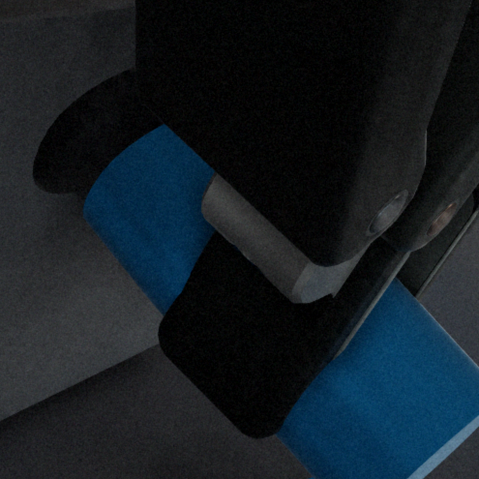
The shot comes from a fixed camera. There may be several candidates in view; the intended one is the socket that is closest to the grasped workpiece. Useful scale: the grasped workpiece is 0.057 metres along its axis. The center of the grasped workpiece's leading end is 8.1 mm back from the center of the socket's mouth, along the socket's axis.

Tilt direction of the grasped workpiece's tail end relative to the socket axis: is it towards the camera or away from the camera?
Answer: away
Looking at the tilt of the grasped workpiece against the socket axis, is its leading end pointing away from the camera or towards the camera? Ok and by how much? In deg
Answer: towards, 3 degrees
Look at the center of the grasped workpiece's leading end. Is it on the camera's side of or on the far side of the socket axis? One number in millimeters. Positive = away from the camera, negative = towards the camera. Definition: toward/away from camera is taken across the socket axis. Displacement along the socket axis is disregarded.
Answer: 2.9
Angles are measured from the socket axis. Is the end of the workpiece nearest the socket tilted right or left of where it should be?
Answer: right
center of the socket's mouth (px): (127, 126)
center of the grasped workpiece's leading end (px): (173, 164)
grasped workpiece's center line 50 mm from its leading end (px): (396, 422)
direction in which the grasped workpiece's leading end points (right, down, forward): [-0.67, -0.71, 0.22]
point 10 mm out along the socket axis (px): (171, 171)
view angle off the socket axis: 61 degrees
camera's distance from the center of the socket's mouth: 16.8 cm
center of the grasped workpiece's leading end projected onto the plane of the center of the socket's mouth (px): (138, 129)
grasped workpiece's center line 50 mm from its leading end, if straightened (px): (412, 404)
